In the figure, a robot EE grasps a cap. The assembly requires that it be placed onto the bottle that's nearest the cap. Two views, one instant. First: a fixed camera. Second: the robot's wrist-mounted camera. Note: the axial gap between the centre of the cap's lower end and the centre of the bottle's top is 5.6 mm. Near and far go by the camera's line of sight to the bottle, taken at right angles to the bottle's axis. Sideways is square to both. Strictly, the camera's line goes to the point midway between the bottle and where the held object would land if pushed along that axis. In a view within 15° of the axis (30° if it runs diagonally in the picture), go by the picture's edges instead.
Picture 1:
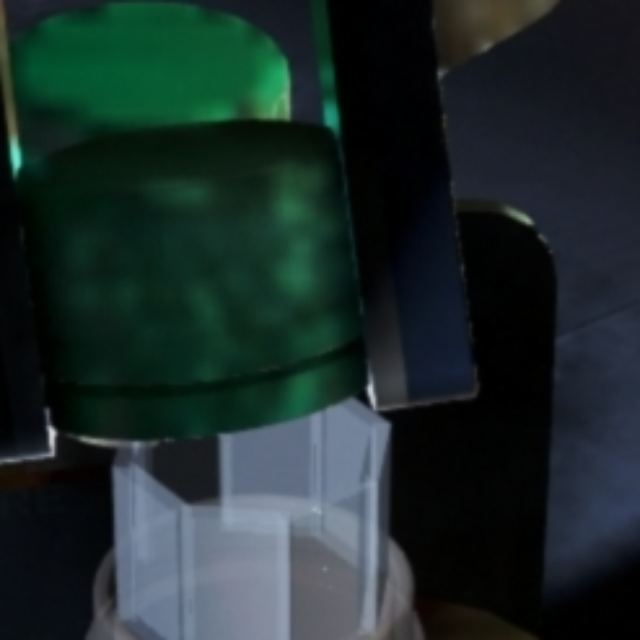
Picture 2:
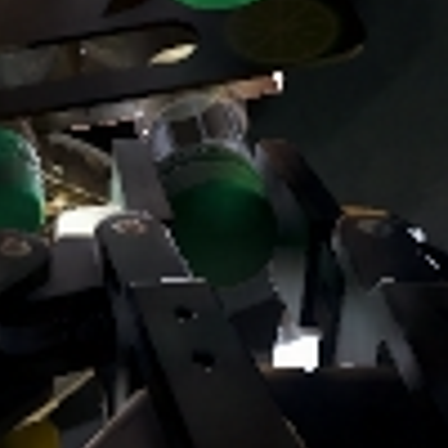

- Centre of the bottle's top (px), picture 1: (251, 444)
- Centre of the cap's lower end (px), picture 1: (209, 388)
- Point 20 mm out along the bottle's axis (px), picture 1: (249, 211)
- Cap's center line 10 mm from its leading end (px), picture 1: (192, 256)
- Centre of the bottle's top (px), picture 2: (208, 173)
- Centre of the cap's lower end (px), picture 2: (200, 195)
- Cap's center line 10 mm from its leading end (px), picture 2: (208, 220)
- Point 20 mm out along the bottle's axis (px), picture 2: (232, 245)
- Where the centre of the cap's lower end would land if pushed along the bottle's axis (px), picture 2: (194, 176)
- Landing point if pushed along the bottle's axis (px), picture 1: (210, 452)

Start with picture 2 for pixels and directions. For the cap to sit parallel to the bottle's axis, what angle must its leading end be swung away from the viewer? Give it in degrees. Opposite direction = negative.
-18

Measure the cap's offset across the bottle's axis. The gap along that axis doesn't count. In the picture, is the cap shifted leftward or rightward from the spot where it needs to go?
It's shifted leftward.

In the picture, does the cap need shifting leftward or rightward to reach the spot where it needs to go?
It needs shifting rightward.
